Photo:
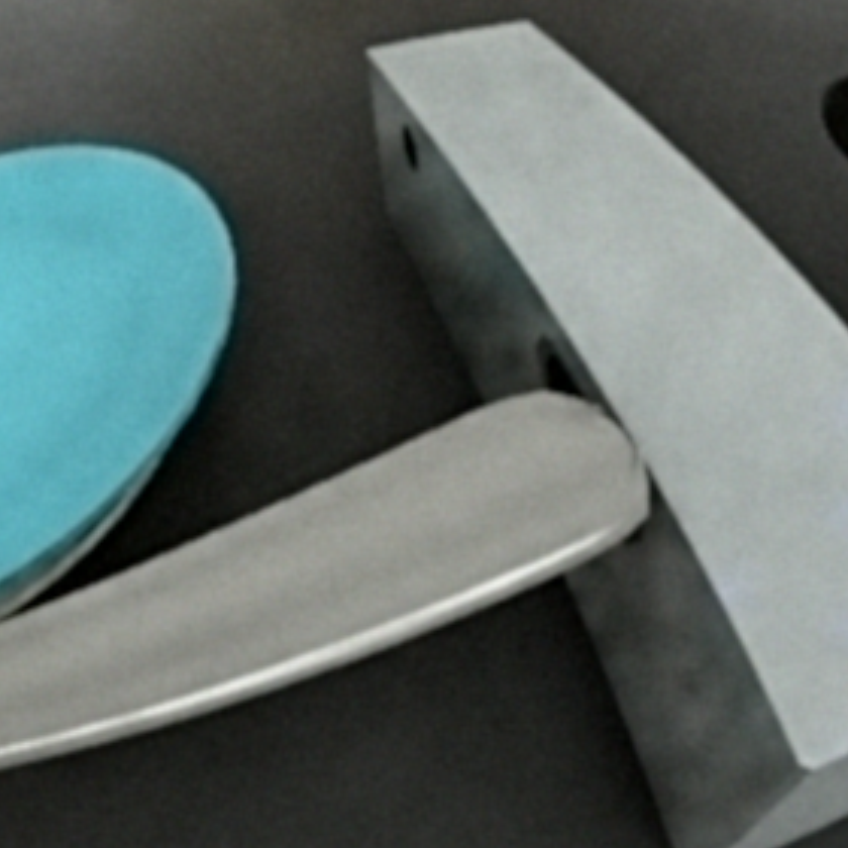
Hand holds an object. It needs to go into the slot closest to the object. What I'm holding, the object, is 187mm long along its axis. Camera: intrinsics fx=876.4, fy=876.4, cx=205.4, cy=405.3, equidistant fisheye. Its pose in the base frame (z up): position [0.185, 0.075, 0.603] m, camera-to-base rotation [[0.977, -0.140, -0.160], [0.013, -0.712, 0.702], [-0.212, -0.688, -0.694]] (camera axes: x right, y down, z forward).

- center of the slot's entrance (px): (586, 434)
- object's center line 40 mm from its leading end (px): (131, 654)
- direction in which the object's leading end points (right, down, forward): [0.92, -0.36, 0.13]
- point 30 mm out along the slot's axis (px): (271, 514)
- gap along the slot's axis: 2.0 mm
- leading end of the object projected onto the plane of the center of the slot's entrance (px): (641, 429)
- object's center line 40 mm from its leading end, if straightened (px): (114, 561)

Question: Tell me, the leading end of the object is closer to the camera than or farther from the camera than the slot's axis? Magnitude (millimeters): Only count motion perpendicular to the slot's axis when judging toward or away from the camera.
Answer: closer, 12.8 mm

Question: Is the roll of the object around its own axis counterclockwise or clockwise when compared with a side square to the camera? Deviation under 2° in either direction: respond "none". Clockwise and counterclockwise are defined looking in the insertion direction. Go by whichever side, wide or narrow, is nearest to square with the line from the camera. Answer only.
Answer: counterclockwise

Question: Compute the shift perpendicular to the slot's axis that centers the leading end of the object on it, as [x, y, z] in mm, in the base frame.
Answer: [-1.2, 8.4, -9.6]

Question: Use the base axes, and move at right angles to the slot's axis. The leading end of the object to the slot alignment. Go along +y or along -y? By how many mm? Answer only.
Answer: +y, 8.4 mm

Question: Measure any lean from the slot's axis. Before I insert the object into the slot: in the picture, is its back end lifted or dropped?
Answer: Dropped

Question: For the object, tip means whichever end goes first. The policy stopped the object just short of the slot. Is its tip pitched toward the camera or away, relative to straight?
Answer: Its tip is pitched away from the camera.

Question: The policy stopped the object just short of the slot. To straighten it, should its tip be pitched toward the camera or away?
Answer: Its tip should be pitched toward the camera.

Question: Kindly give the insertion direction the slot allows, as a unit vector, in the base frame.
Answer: [0.99, 0.14, 0.00]
